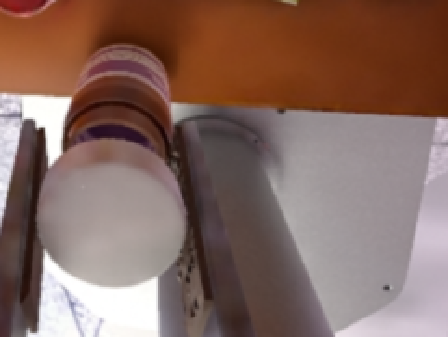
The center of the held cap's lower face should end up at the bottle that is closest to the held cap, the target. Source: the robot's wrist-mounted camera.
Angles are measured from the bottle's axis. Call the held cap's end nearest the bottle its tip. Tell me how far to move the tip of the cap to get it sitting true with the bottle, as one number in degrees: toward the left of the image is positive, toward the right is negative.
-6°

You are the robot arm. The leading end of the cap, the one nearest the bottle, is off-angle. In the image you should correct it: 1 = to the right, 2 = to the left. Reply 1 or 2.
1

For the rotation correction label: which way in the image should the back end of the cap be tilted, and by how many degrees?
Left, 6°
